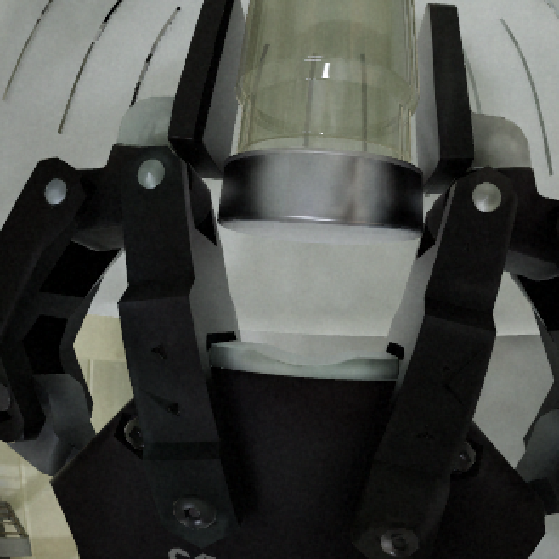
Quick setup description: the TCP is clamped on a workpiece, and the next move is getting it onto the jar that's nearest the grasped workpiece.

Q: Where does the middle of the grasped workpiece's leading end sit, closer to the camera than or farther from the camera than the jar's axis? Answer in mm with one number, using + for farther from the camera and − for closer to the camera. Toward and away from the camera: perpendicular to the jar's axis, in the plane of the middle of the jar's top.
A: +2
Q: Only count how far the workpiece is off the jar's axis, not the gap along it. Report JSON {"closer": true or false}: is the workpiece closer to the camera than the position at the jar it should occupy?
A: {"closer": false}
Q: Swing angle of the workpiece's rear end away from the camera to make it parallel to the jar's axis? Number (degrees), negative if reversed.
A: -1
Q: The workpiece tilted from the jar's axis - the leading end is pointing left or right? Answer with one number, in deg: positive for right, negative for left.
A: 0
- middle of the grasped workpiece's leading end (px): (323, 175)
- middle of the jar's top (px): (323, 163)
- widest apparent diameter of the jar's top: 176 px
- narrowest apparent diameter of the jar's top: 47 px
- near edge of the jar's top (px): (325, 134)
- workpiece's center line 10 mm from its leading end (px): (320, 219)
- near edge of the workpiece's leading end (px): (324, 146)
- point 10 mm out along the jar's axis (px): (321, 207)
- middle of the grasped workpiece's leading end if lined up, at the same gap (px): (323, 173)
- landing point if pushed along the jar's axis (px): (323, 165)
